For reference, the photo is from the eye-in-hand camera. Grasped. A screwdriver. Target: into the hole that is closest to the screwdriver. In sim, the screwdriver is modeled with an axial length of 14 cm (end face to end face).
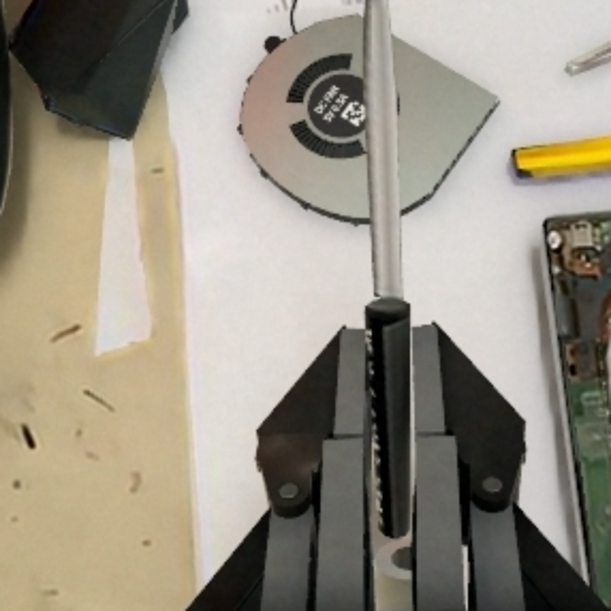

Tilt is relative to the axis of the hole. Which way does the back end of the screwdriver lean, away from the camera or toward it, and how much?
Toward the camera, 12.1 degrees.
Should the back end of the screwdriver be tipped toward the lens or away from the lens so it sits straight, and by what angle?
Away from the lens, 12.1°
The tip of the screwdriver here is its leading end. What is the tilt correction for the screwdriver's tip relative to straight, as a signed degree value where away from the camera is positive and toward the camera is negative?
-12.1°
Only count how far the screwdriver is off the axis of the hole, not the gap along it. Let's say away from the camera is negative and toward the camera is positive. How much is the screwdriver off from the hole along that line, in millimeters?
+2.6 mm
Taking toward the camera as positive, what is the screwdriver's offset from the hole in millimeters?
2.6 mm
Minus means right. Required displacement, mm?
-4.0 mm
